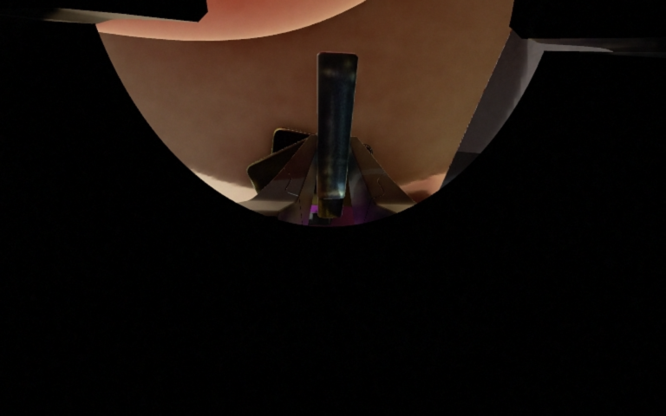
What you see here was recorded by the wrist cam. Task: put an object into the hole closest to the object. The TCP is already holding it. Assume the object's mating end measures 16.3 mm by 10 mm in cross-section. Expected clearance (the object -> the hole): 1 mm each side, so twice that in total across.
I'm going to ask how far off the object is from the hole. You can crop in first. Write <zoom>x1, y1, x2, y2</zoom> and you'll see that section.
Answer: <zoom>240, 130, 390, 280</zoom>
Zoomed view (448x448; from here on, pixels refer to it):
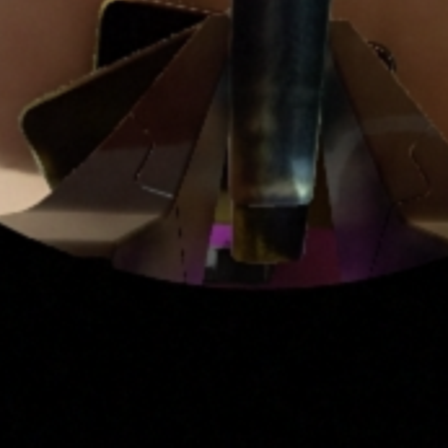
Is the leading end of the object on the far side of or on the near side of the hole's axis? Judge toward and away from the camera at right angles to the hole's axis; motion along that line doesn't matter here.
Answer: Near side
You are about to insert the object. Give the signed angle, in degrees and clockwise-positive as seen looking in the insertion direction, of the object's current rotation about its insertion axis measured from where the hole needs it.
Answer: -4.8°
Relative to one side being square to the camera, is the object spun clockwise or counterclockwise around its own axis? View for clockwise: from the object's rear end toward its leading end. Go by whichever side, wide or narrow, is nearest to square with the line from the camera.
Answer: Counterclockwise
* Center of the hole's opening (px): [229, 265]
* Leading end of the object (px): [267, 251]
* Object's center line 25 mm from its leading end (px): [271, 157]
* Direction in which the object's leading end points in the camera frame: [-0.05, 0.78, 0.62]
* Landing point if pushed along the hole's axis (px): [266, 272]
